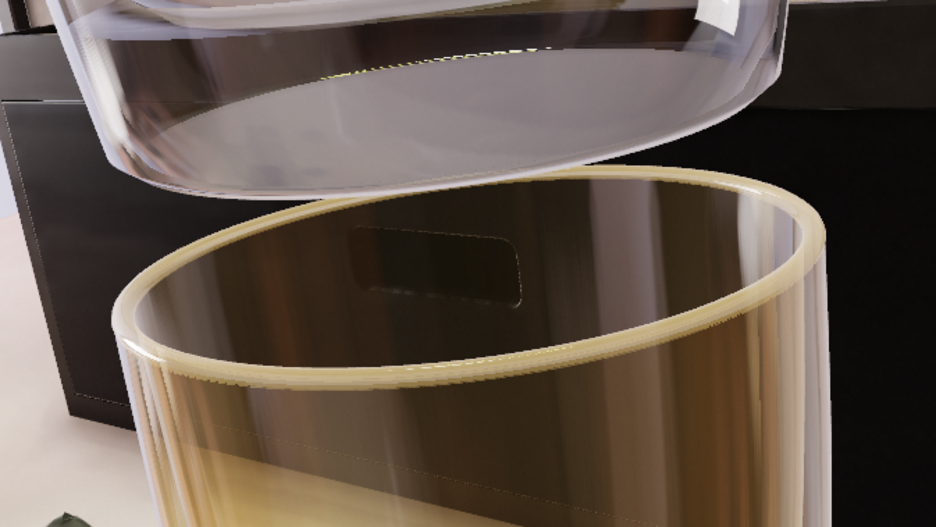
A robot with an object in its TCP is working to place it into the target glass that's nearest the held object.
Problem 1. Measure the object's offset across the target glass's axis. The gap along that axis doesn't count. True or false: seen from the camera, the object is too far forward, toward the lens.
True
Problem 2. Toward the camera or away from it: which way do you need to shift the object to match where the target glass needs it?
Away
